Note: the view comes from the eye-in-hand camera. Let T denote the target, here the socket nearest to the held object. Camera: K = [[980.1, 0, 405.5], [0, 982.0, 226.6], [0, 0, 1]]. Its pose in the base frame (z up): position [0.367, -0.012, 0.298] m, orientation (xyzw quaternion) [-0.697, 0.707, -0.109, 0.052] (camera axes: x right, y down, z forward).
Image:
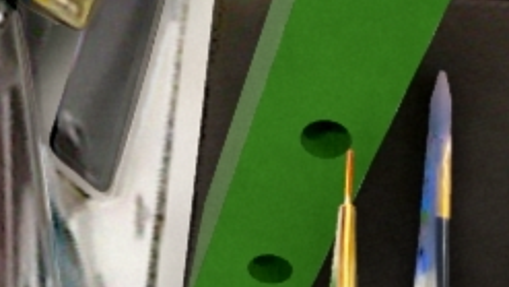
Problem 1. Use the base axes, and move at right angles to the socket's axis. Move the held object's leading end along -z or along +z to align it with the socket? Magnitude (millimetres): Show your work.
Move right ≈ -5.2 mm, along [-0.07, -1.00, -0.01]
Move to the far side ≈ 3.0 mm, along [-0.50, 0.05, -0.87]
z: -5.2 × -0.01 + 3.0 × -0.87 = -2.6 mm
Answer: -z, 2.6 mm
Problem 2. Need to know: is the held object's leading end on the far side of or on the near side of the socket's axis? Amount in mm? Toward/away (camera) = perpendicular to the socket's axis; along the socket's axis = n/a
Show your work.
Leading end at [350, 151], socket at [325, 139]
Gap along the axis ≈ 6.4 mm
Pushed straight in, it lands at [351, 130]
Its miss has a component of 11.0 px to the near side
Scale that way ≈ 3.62 px/mm
Offset = 11.0 / 3.62 = 3.0 mm
Answer: Near side, 3.0 mm
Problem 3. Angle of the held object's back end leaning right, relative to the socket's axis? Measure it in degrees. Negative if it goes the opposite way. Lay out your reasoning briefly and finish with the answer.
Leading end at [350, 151]
20 mm back along its center line: [346, 238]
If it were straight, that would be at [346, 223]
The difference has a component of 1.3 px right
At about 5.26 px/mm, that's 1.3 / 5.26 = 0.2 mm
Its back end leans asin(0.2 / 20) = 1° that way, so its leading end points left
Answer: +1
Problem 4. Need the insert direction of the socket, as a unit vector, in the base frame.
[0.86, -0.06, -0.50]
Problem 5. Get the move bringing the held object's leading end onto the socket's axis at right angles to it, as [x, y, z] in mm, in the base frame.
[-1.1, 5.3, -2.6]
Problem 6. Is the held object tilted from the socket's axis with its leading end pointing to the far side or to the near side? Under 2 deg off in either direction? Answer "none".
Near side
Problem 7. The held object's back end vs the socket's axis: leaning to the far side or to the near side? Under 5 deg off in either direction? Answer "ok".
Far side
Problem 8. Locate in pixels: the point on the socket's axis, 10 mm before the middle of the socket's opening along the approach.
[323, 172]
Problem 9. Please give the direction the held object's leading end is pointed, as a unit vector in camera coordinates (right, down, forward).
[0.01, -0.87, 0.49]
